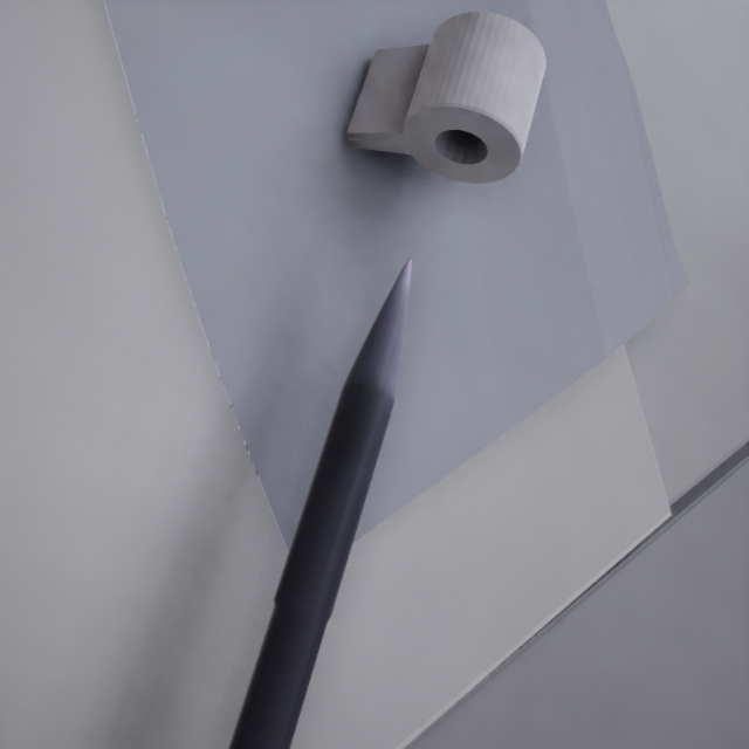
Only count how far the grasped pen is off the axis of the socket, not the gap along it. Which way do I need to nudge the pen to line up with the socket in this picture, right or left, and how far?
Right, 3 mm

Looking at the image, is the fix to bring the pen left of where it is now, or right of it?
The fix is to bring it right.
